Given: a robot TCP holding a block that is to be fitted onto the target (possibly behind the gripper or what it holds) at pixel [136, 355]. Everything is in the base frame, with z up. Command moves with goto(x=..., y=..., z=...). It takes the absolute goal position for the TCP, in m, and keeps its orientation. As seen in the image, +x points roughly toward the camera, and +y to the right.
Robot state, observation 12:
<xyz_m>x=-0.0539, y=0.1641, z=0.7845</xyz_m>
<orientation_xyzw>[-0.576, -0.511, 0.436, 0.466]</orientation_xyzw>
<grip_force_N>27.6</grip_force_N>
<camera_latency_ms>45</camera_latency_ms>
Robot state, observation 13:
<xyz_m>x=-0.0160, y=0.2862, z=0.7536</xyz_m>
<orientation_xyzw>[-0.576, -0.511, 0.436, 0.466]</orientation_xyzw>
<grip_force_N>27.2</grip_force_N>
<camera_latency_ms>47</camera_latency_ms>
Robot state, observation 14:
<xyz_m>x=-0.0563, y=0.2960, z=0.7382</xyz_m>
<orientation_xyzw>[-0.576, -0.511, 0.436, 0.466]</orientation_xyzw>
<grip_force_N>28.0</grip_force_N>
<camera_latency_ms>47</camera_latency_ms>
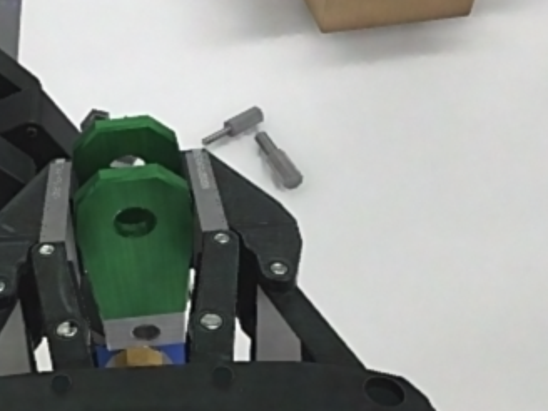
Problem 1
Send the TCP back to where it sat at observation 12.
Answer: goto(x=-0.0539, y=0.1641, z=0.7845)
